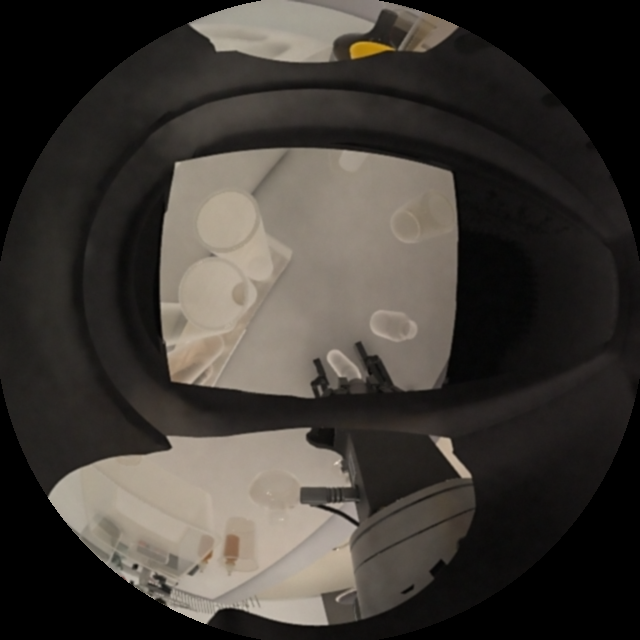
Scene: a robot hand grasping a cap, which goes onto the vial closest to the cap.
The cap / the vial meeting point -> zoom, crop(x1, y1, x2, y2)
crop(290, 340, 390, 440)
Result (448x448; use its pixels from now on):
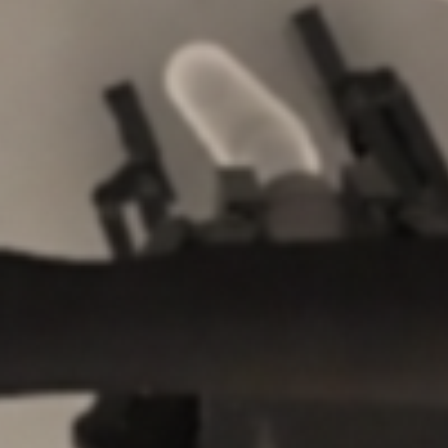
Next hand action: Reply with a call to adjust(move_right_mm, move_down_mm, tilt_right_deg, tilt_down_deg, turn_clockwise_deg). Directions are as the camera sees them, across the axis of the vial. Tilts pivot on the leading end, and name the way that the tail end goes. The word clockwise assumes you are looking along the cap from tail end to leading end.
adjust(-1.1, -8.2, 8, -3, 0)
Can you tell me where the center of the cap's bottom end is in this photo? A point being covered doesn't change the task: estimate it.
(292, 211)
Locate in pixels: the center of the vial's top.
(285, 172)
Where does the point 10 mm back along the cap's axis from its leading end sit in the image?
(301, 232)
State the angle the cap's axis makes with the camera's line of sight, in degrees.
28
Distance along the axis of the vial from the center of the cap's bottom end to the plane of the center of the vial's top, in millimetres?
3.0 mm
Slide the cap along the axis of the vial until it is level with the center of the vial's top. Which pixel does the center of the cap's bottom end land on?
(288, 206)
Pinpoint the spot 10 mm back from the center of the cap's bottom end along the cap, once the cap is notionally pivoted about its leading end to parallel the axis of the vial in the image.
(308, 229)
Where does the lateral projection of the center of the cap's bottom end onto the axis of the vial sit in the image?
(289, 176)
